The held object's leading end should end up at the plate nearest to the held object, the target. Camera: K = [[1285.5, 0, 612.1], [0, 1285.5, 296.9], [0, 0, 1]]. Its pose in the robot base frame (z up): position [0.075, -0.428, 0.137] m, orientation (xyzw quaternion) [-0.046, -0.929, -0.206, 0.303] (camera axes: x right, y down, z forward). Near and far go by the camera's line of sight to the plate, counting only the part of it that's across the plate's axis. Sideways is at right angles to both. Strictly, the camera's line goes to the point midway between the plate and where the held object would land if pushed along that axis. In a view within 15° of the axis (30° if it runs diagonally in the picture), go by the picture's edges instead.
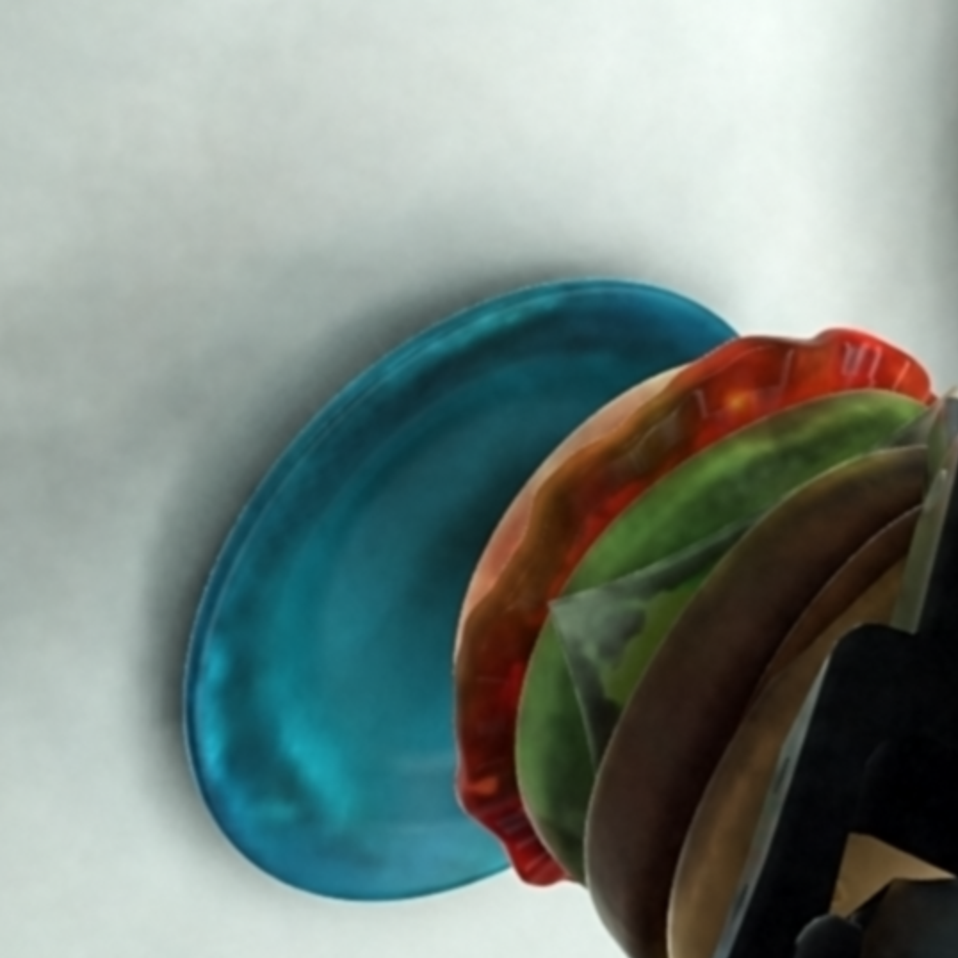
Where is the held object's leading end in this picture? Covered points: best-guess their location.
(657, 568)
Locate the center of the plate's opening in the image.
(533, 608)
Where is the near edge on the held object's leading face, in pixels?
(539, 450)
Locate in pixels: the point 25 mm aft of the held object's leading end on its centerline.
(782, 679)
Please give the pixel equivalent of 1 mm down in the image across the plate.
7.1
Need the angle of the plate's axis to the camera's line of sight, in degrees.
49 degrees
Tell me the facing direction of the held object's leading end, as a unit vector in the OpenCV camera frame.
[-0.58, -0.38, 0.72]
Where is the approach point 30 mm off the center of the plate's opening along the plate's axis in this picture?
(660, 734)
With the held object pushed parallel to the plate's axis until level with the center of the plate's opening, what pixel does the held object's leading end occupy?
(586, 509)
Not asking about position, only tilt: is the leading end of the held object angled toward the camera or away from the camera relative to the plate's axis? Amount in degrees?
toward, 1 degree
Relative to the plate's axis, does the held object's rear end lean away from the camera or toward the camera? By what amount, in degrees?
away, 1 degree
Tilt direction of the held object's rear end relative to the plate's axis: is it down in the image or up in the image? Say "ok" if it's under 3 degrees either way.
ok
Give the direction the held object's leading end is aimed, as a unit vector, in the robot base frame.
[0.00, -0.03, -1.00]
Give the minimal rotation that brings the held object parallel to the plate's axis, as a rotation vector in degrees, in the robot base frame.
[1, 0, 0]
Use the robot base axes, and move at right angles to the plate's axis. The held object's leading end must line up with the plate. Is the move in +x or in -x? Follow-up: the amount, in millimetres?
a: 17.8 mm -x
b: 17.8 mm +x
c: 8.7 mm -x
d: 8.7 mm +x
d
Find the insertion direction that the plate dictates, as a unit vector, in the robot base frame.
[0.00, 0.00, -1.00]
